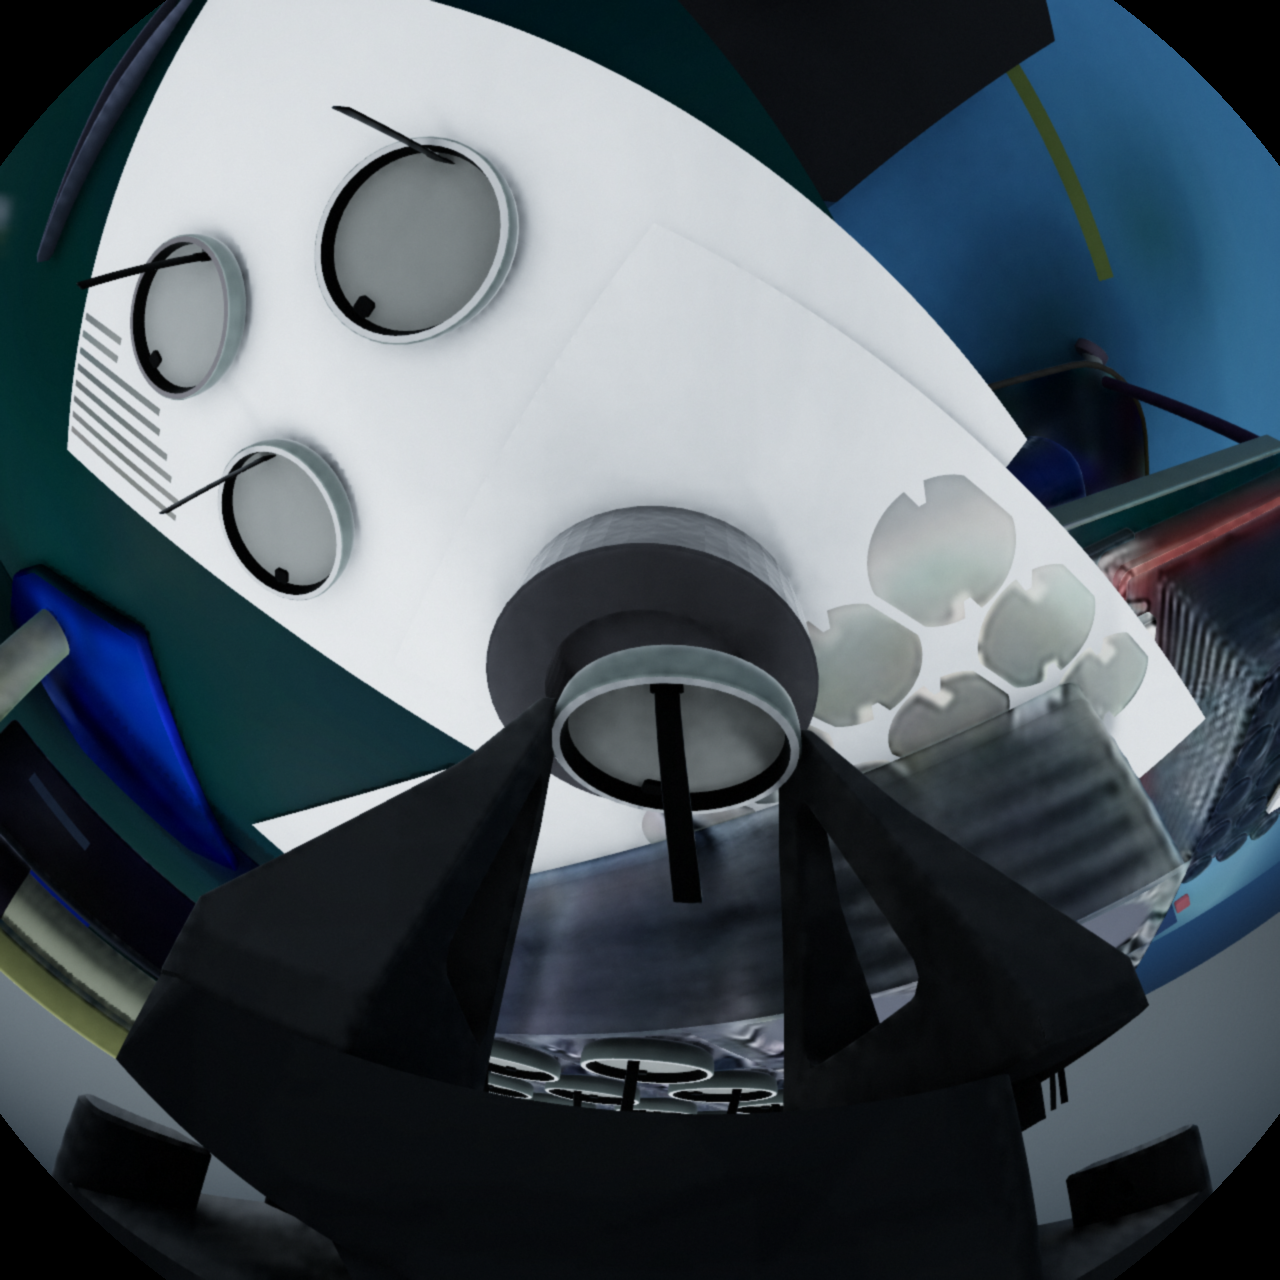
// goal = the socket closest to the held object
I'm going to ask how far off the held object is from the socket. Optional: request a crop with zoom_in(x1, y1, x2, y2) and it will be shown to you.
zoom_in(440, 430, 1010, 1000)
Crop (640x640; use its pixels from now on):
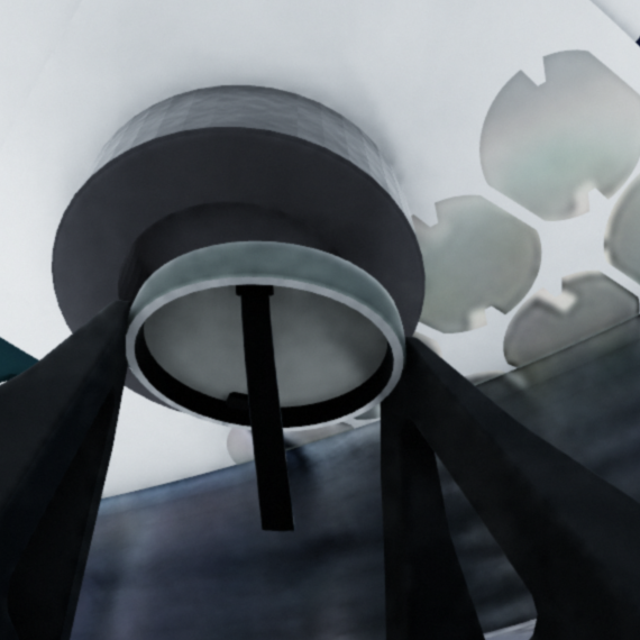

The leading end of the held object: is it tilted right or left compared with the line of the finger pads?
Right

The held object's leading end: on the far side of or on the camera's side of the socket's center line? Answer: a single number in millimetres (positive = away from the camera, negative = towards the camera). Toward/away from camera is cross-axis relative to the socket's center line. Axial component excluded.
-10.5

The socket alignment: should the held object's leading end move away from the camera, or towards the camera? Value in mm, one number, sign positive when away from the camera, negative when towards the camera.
10.5

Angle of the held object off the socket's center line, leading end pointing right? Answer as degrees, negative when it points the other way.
0.3

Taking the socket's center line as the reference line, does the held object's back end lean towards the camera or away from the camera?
Away

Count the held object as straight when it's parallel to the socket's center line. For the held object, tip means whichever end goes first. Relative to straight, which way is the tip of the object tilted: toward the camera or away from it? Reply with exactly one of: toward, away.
toward

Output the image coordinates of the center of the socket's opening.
[234, 304]

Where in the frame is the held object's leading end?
[266, 326]

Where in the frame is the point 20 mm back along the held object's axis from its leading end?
[257, 426]

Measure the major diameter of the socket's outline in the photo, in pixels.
237

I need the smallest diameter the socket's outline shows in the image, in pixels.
181

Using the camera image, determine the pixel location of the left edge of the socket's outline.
[118, 292]

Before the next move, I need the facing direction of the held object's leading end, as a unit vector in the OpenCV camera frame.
[0.11, -0.71, 0.70]
